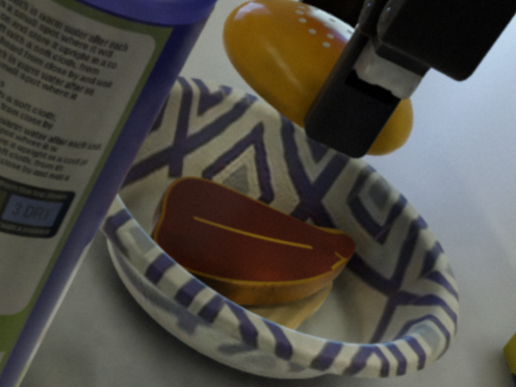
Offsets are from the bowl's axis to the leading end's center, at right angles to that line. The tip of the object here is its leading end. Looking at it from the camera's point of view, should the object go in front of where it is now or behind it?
front
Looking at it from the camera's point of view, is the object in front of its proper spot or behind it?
behind
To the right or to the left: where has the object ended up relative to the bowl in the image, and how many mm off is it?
To the left, 11.3 mm
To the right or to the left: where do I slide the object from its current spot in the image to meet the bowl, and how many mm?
To the right, 11.3 mm
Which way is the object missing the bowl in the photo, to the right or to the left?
It's missing it to the left.
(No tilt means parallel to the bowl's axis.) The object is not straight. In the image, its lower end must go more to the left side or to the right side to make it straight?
right
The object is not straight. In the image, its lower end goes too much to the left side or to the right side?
left
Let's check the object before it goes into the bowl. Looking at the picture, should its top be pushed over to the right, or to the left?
Left
